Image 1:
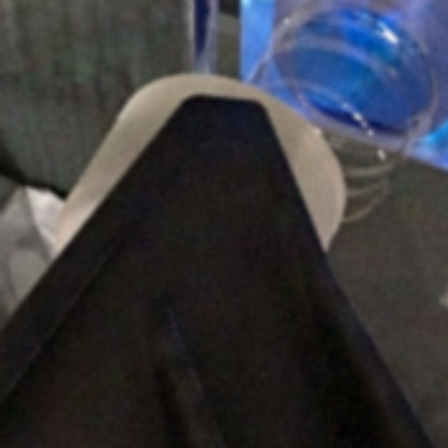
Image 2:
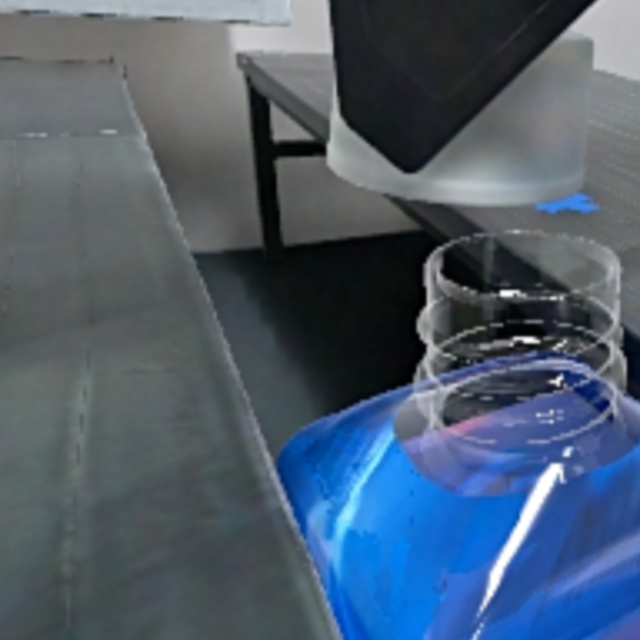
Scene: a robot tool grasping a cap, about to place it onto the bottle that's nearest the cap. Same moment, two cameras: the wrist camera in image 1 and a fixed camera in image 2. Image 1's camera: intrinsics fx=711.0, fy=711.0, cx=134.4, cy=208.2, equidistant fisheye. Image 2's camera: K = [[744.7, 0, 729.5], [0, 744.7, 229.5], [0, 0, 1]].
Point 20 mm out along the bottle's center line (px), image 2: [527, 149]
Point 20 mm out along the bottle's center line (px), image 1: [260, 234]
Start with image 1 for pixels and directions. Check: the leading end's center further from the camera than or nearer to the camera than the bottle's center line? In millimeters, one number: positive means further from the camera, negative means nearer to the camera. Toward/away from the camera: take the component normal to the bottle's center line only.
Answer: -3.9
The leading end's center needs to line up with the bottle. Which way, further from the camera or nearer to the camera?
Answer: Further
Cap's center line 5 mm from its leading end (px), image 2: [464, 142]
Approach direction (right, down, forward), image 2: [-0.10, 0.94, 0.31]
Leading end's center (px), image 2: [462, 171]
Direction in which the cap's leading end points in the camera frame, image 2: [-0.18, 0.94, 0.28]
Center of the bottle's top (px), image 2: [525, 260]
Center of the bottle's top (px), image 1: [303, 159]
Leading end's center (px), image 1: [228, 171]
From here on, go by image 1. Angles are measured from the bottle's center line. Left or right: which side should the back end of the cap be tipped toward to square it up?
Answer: Left
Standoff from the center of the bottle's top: 15.2 mm
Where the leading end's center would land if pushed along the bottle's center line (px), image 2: [463, 254]
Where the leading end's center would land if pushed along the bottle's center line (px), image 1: [264, 117]
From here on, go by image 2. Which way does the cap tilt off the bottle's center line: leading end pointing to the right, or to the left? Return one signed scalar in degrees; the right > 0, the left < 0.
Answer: -5
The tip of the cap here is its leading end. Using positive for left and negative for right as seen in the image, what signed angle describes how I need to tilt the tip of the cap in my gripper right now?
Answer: -5°
